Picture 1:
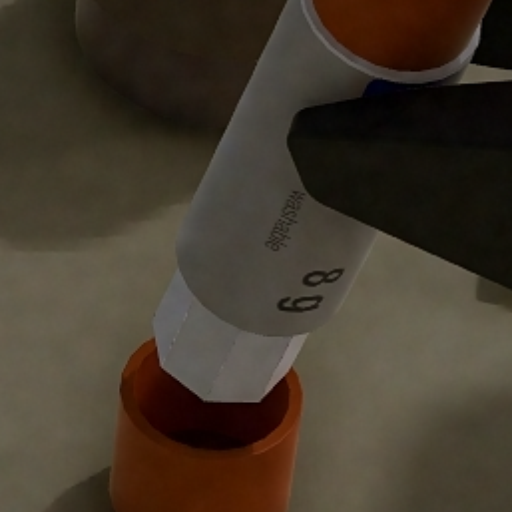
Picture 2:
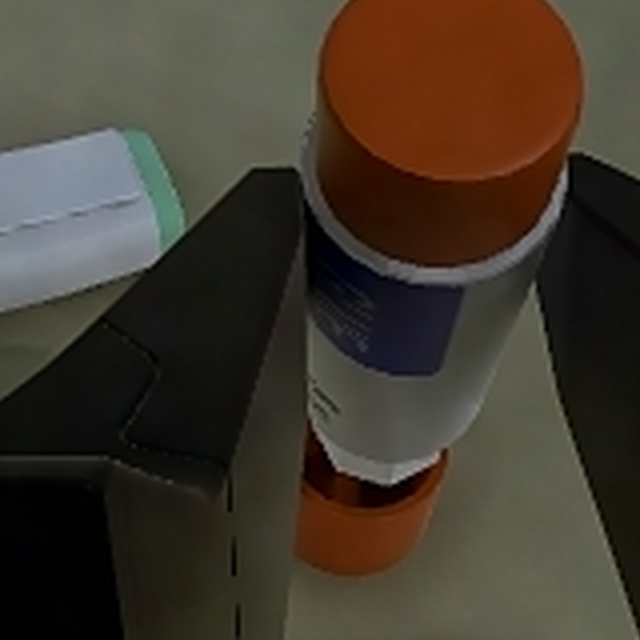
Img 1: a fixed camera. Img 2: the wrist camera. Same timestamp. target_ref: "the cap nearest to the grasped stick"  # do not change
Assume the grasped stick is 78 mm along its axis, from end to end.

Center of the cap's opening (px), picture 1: [211, 391]
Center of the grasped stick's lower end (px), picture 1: [220, 345]
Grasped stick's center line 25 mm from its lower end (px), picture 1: [283, 220]
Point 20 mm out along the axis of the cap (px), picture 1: [226, 273]
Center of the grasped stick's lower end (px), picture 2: [382, 419]
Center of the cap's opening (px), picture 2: [364, 444]
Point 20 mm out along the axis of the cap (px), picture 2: [383, 358]
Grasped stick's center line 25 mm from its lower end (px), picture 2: [398, 347]
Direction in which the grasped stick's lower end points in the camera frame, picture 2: [0.04, 0.59, 0.80]
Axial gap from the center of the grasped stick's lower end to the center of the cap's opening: 6 mm
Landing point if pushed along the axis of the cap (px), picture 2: [376, 445]
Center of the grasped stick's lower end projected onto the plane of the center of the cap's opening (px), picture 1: [215, 382]
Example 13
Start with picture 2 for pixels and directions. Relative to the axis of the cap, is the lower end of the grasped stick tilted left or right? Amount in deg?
1 degree right
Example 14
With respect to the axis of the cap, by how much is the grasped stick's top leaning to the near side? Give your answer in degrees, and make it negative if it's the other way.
13
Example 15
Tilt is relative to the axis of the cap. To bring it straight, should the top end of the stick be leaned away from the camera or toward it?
Lean it 13 degrees away from the camera.
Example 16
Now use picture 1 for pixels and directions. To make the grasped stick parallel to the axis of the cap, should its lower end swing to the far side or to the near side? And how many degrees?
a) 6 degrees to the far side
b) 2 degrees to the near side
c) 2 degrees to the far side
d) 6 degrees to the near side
d
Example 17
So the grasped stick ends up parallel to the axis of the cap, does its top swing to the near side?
No
